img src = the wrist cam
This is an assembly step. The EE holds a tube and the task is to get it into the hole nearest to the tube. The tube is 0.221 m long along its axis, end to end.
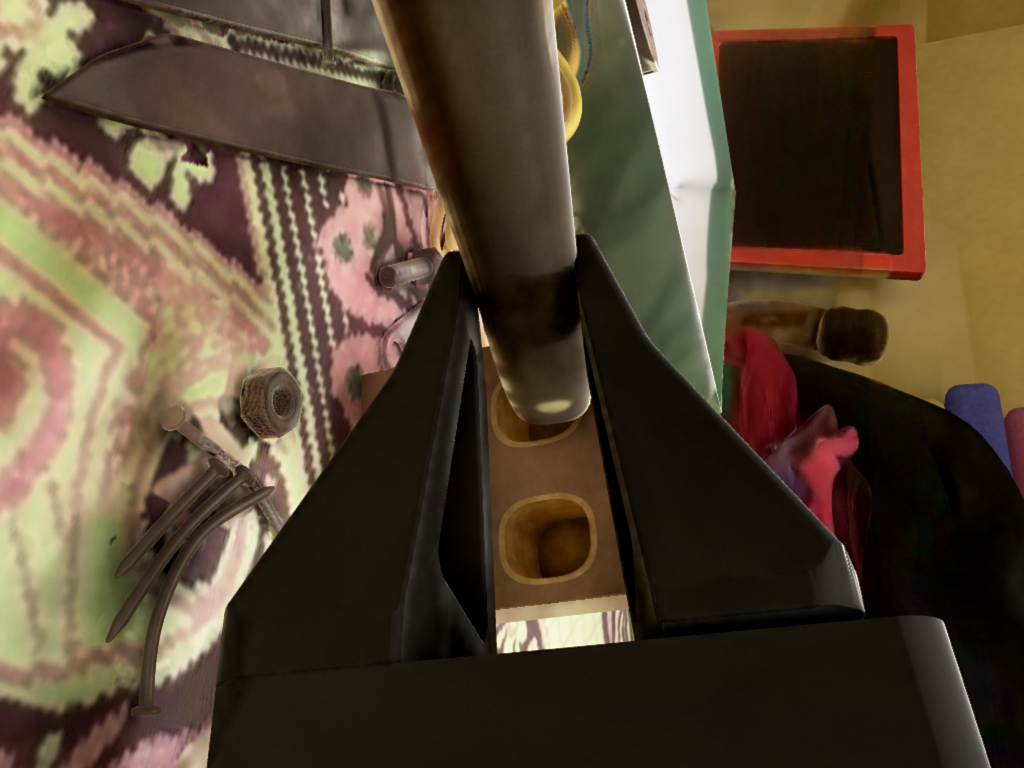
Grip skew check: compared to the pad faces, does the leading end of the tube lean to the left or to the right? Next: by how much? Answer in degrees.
0 degrees
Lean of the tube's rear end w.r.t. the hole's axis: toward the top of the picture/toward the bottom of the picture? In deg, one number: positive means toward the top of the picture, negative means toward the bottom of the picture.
0
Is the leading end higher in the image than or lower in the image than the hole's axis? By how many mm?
higher, 1.2 mm
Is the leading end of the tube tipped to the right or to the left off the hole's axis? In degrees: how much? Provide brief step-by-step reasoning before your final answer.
Leading end at [551, 394]
50 mm back along its center line: [530, 299]
If it were straight, that would be at [459, 309]
The difference has a component of 68.1 px to the right
At about 5.18 px/mm, that's 68.1 / 5.18 = 13.1 mm
Its rear end leans asin(13.1 / 50) = 15° that way, so its leading end points to the left
Answer: left, 15 degrees
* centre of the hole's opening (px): [535, 405]
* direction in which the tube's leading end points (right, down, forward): [0.12, 0.35, 0.93]
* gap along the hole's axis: 2.9 mm
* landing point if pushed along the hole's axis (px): [555, 397]
